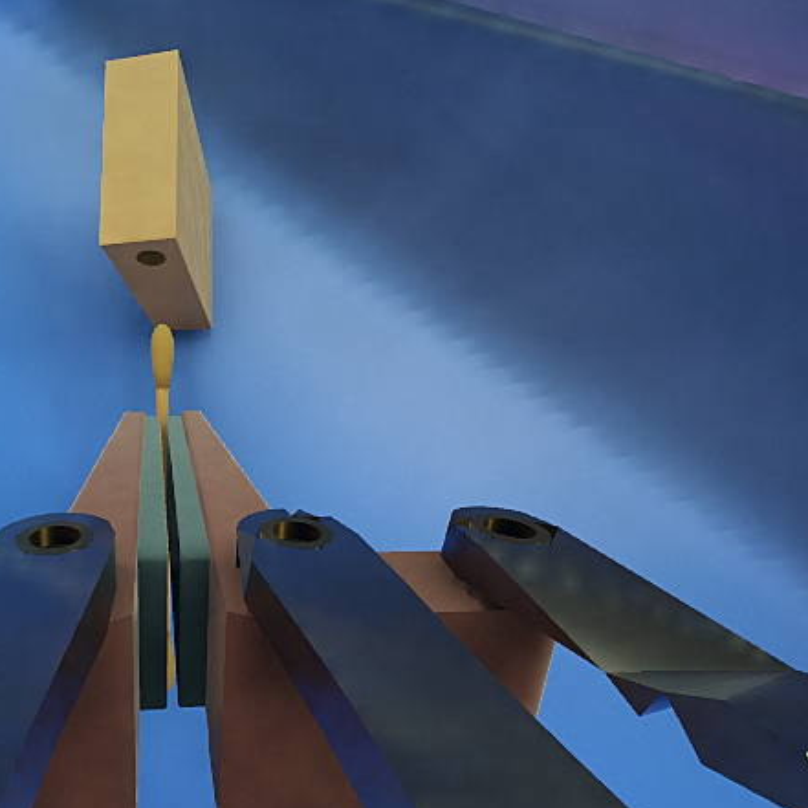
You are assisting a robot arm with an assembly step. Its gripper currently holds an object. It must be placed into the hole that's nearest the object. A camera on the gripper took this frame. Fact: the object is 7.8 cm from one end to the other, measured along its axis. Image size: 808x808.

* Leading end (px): (162, 324)
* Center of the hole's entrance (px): (151, 258)
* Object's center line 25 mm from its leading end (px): (162, 444)
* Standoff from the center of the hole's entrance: 12.7 mm
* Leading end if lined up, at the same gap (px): (150, 316)
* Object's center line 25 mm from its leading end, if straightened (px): (160, 442)
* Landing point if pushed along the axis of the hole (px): (163, 268)
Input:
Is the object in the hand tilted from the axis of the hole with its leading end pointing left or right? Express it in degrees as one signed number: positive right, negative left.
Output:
-1
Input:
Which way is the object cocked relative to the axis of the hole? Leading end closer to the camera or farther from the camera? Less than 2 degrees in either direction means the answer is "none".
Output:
Closer
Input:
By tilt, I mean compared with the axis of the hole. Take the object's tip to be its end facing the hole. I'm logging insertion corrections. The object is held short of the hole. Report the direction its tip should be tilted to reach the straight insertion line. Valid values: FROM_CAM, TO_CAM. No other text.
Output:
FROM_CAM
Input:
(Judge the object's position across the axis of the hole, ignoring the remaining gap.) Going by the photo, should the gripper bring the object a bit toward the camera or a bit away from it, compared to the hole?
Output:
A bit toward the camera, 3.9 mm.
